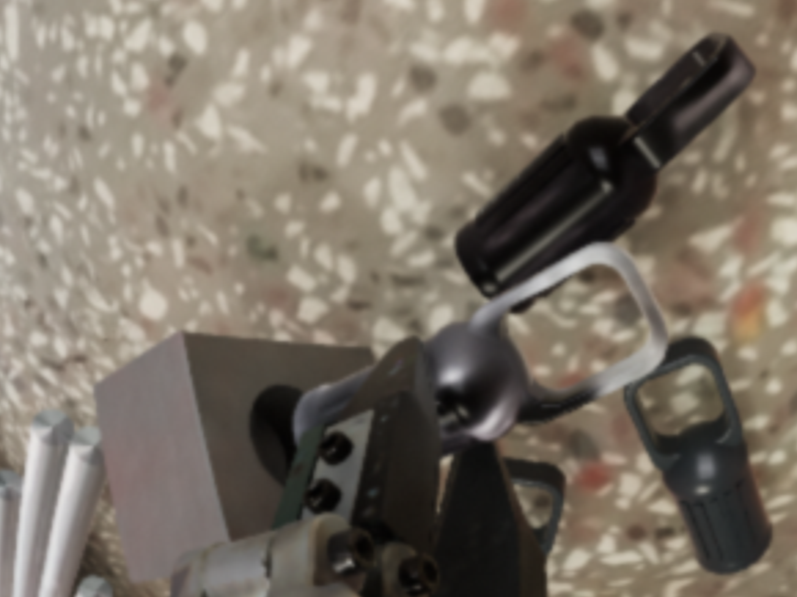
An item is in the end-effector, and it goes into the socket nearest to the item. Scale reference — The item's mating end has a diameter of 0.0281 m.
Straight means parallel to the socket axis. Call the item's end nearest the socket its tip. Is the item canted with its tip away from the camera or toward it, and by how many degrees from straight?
Tip toward the camera, 5°
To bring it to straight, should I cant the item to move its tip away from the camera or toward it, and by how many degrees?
Tip away from the camera, 5°
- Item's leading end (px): x=331, y=443
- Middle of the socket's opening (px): x=294, y=437
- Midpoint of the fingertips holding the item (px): x=443, y=388
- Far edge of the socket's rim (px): x=328, y=424
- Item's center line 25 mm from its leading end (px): x=417, y=407
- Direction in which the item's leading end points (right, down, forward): [-0.79, 0.51, 0.34]
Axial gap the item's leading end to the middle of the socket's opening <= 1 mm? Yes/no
No
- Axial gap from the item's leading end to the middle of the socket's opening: 8.6 mm
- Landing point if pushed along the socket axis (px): x=306, y=453
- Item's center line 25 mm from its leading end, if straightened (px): x=412, y=409
